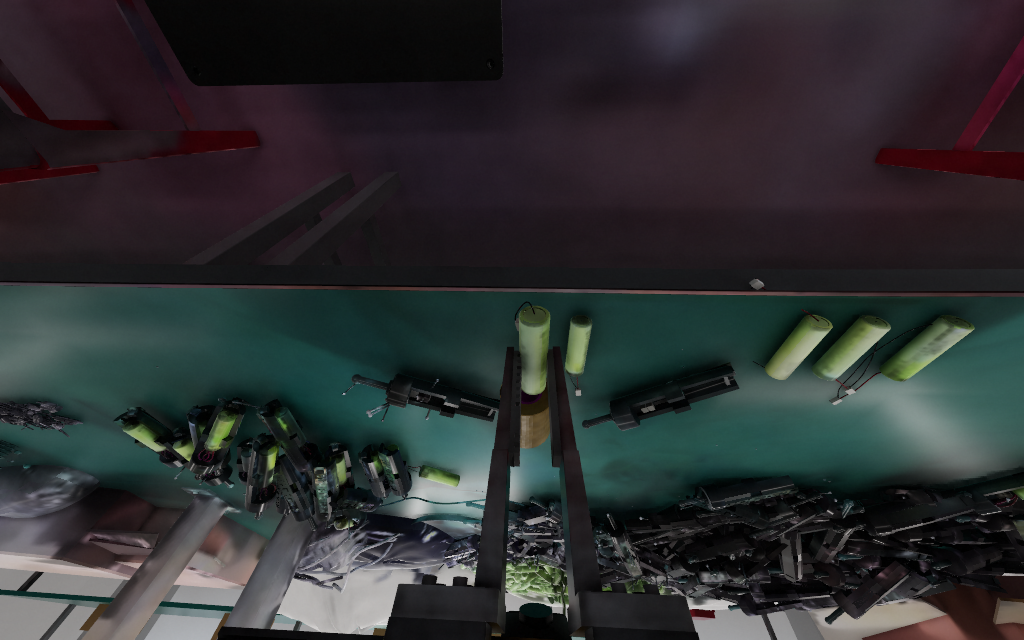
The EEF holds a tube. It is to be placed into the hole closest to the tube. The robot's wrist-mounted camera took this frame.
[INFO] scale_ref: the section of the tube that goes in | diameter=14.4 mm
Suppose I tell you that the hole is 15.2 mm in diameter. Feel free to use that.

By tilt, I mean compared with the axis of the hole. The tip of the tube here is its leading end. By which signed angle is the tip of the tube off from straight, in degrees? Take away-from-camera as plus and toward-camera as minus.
-2°
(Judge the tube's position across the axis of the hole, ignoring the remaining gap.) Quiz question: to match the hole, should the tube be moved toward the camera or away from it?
Away from it
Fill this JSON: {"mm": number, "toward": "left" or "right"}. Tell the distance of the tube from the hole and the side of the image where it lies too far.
{"mm": 3.3, "toward": "right"}
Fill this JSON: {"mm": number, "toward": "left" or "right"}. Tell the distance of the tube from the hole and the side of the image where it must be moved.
{"mm": 3.3, "toward": "left"}
